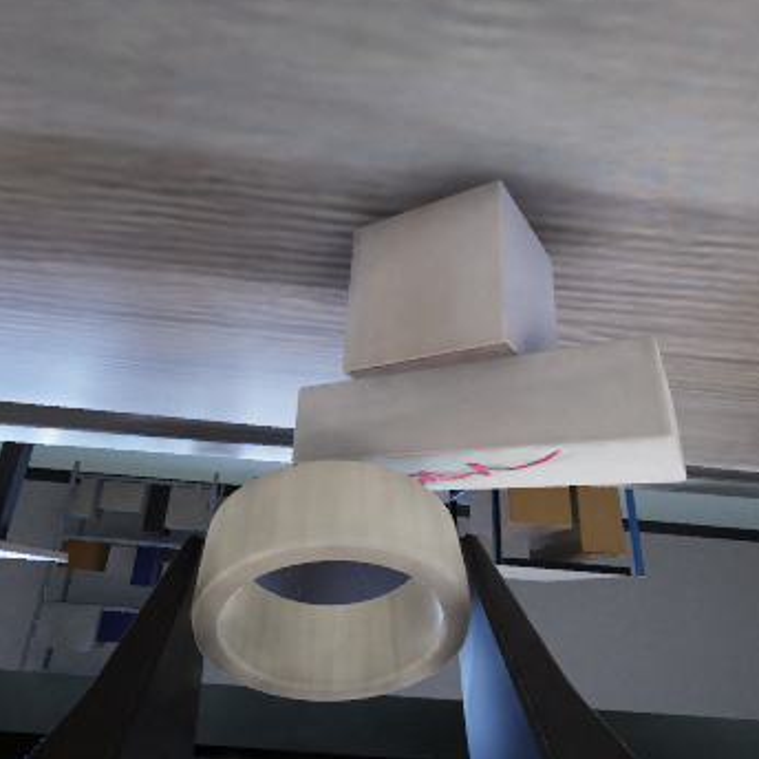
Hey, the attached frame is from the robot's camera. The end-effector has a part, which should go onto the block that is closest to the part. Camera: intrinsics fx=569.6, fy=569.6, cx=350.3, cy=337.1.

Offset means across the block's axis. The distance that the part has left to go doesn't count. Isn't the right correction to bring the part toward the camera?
Yes
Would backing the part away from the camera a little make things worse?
Yes
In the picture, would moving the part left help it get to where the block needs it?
No
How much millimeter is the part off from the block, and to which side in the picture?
24.7 mm to the left
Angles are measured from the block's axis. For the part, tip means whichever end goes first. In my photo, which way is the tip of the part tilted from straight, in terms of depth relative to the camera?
Away from the camera
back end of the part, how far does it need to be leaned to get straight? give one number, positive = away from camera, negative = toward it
+32°
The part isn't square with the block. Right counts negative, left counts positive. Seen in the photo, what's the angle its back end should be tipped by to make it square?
8°
